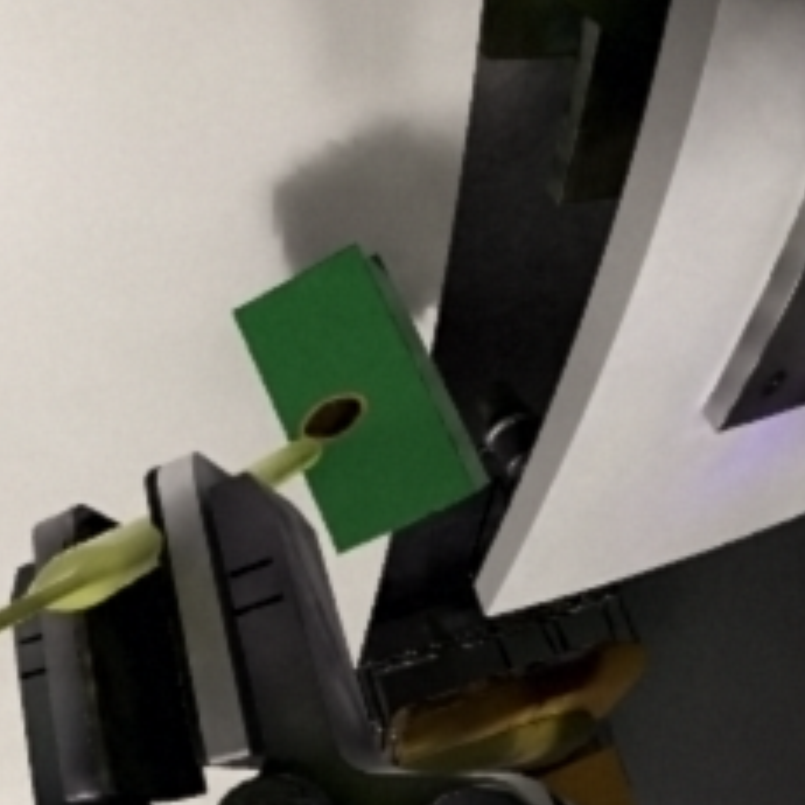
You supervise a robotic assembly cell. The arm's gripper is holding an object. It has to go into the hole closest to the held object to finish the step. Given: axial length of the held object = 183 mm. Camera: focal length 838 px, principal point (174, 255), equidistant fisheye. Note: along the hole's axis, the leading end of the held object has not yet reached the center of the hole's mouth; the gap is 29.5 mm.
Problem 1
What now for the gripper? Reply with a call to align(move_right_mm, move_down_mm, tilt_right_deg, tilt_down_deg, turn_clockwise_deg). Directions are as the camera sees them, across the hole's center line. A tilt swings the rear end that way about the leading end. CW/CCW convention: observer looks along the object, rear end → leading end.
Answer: align(-0.1, -8.9, -3, -7, 0)

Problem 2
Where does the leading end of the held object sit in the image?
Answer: (300, 454)

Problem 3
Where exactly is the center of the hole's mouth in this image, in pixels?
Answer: (332, 418)

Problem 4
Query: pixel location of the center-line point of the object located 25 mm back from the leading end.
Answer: (270, 472)

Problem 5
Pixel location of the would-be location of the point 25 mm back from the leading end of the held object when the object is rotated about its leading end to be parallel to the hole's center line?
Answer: (263, 455)

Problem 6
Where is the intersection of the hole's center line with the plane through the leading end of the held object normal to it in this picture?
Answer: (299, 414)

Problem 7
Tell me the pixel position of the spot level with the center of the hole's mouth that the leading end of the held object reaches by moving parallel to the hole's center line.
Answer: (333, 453)
